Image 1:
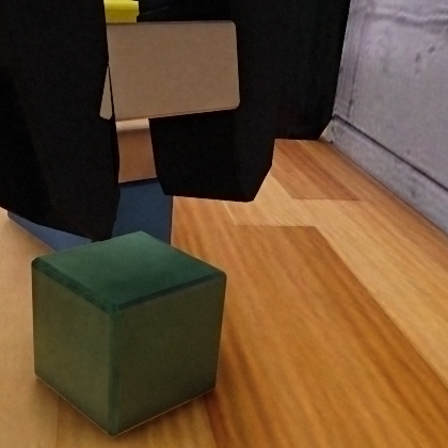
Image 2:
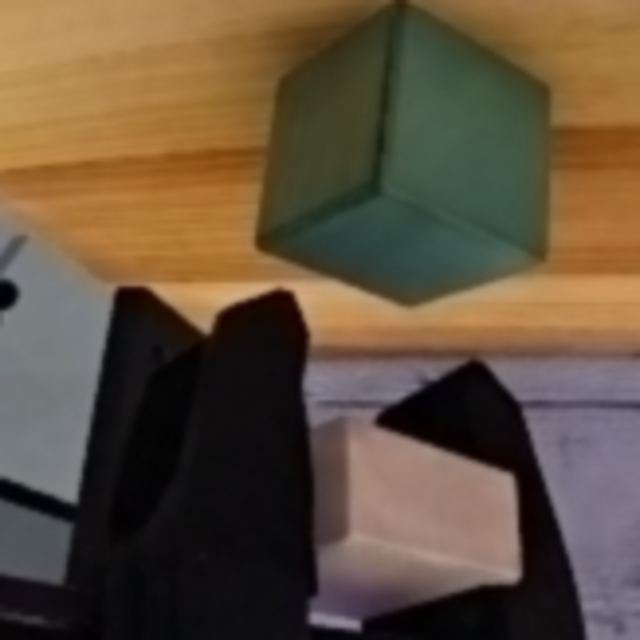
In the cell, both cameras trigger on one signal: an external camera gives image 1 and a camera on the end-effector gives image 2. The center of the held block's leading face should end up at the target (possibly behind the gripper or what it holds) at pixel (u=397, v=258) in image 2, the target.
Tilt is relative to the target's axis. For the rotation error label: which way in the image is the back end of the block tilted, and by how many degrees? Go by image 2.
Right, 7°
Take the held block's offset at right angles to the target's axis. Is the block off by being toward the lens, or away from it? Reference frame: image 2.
Toward the lens, 1 mm.
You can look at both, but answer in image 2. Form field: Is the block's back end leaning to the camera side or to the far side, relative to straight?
The back end leans 9° to the camera side.
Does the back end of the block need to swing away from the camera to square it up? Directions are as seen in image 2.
Yes
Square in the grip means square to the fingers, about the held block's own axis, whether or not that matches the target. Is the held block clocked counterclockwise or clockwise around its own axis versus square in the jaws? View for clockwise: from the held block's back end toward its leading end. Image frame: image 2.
Clockwise
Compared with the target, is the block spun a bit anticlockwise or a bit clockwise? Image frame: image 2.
clockwise
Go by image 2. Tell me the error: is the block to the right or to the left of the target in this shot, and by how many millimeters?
To the left, 3 millimeters
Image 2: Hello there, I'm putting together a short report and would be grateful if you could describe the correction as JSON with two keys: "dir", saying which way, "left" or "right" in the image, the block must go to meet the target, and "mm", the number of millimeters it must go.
{"dir": "right", "mm": 3}
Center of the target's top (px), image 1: (129, 264)
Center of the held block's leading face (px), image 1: (126, 116)
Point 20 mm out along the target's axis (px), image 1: (132, 169)
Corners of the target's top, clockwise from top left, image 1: (28, 256), (141, 228), (231, 271), (114, 310)
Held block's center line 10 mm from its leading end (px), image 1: (121, 58)
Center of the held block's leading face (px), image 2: (352, 475)
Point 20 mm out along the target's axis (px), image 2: (383, 400)
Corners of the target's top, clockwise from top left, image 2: (247, 250), (380, 186), (552, 267), (409, 313)
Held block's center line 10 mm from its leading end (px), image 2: (353, 551)
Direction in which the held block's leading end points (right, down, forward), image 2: [0.00, -0.89, 0.46]
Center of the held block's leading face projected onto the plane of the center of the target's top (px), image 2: (376, 254)
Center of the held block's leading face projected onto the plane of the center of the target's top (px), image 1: (122, 269)
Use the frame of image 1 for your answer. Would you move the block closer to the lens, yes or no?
No
